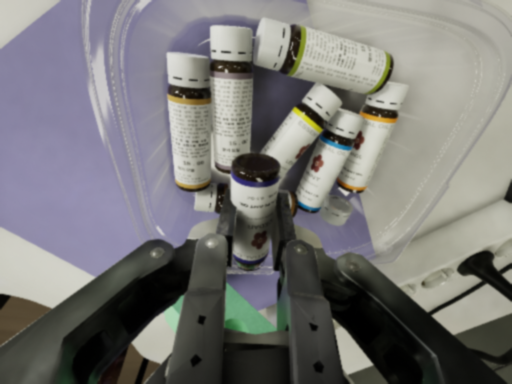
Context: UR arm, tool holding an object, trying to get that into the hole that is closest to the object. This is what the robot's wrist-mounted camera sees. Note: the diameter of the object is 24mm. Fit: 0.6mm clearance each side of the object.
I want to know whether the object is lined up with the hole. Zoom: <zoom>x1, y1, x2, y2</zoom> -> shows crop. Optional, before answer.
<zoom>100, 104, 380, 384</zoom>
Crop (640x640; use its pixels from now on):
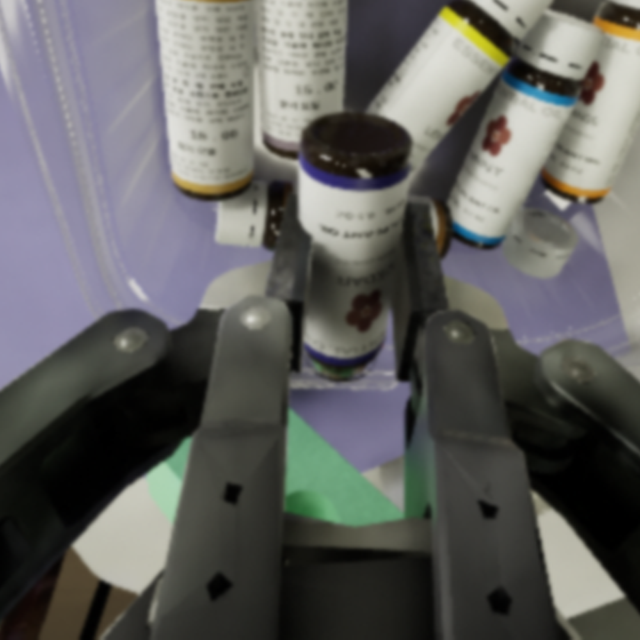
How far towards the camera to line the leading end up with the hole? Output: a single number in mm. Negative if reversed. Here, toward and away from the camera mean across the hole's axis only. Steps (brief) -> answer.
Leading end at (340, 355), hole at (304, 527)
Gap along the axis ≈ 75.3 mm
Pushed straight in, it lands at (316, 490)
Its miss has a component of 38.9 px away from the camera
Scale that way ≈ 2.99 px/mm
Offset = 38.9 / 2.99 = 13.0 mm
Answer: 13.0
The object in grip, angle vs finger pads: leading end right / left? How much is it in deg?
1 deg right
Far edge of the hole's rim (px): (310, 490)
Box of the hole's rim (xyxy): [267, 490, 340, 570]
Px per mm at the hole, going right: 2.9
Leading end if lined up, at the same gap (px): (326, 393)
